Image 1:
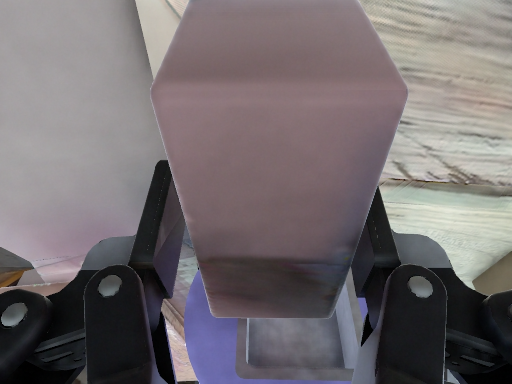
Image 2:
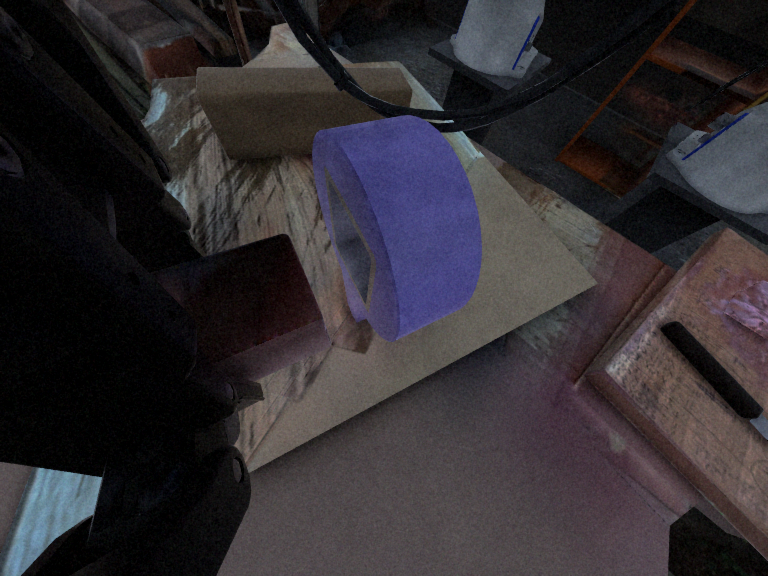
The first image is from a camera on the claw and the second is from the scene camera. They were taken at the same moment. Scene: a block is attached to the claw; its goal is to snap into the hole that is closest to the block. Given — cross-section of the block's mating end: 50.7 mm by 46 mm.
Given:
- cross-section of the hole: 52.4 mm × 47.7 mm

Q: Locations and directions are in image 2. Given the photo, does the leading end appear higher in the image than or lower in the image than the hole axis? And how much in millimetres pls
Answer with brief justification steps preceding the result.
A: Leading end at x=313, y=295, hole at x=349, y=249
Gap along the axis ≈ 25.6 mm
Pushed straight in, it lands at x=359, y=277
Its miss has a component of 30.0 px toward the bottom of the picture
Scale that way ≈ 1.89 px/mm
Offset = 30.0 / 1.89 = 15.9 mm
So: lower, 15.9 mm
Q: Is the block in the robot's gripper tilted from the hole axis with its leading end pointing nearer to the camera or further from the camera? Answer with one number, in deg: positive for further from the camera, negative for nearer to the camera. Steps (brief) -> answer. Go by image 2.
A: Leading end at x=313, y=295
50 mm back along its center line: x=204, y=336
If it were straight, that would be at x=204, y=336
The difference has a component of 0.5 px nearer to the camera
At about 1.06 px/mm, that's 0.5 / 1.06 = 0.5 mm
Its back end leans asin(0.5 / 50) = 1° that way, so its leading end points further from the camera
So: 1
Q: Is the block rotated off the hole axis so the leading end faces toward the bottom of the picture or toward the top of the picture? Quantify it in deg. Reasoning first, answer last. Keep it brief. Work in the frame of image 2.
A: Leading end at x=313, y=295
50 mm back along its center line: x=204, y=336
If it were straight, that would be at x=204, y=336
The difference has a component of 0.4 px toward the top of the picture
At about 2.25 px/mm, that's 0.4 / 2.25 = 0.2 mm
Its back end leans asin(0.2 / 50) = 0° that way
So: 0 degrees
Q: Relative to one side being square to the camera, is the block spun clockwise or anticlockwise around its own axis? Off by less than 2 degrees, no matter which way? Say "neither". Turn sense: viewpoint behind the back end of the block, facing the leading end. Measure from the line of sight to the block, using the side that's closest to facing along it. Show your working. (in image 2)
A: Across its leading end, its midline runs from x=299, y=260 to x=329, y=334
Square to the camera, that would run from x=296, y=253 to x=329, y=335
So it's rolled about 25° anticlockwise
So: anticlockwise
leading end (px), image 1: x=270, y=261
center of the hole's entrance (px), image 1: x=298, y=306
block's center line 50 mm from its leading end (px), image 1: x=273, y=178
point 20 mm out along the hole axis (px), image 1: x=303, y=285
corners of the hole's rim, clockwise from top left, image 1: x=248, y=257, x=341, y=258, x=362, y=368, x=245, y=367
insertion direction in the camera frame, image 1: [0.01, 0.69, 0.73]
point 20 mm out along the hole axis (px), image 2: x=312, y=262
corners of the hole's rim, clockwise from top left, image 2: x=327, y=177, x=371, y=258, x=365, y=305, x=335, y=244
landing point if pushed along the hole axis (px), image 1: x=268, y=290
